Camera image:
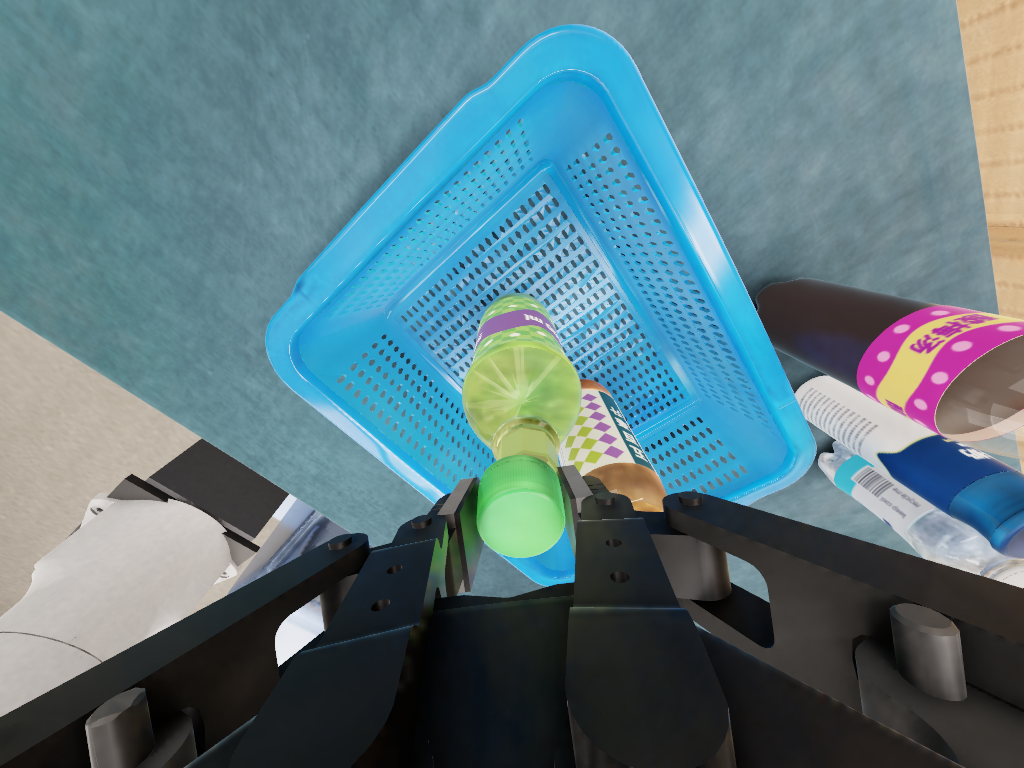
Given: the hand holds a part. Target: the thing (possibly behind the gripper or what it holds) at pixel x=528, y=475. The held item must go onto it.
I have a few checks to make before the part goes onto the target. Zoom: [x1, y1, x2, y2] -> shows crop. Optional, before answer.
[460, 400, 610, 550]
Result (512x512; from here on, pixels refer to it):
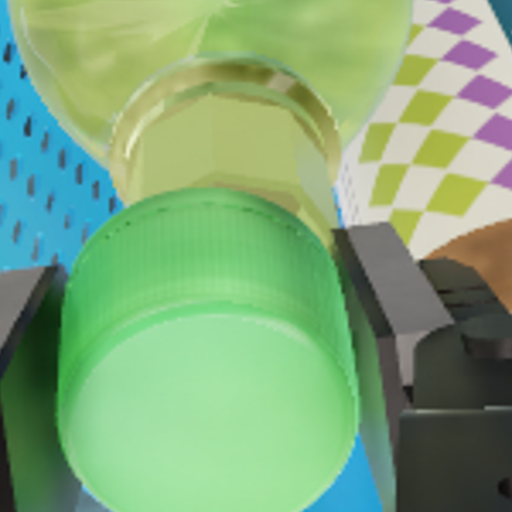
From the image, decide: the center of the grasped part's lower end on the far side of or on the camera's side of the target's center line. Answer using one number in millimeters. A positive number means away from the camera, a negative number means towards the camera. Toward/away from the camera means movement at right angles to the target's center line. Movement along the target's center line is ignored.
+0.7
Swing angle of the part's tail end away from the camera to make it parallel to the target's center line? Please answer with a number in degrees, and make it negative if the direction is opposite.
+8
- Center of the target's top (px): (234, 257)
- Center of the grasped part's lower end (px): (203, 306)
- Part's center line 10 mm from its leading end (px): (206, 368)
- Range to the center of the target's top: 13.5 cm
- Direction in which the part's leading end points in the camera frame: [-0.01, -0.32, 0.95]
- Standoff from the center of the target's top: 6.6 mm
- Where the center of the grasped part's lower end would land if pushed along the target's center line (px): (201, 264)
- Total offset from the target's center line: 3.9 mm
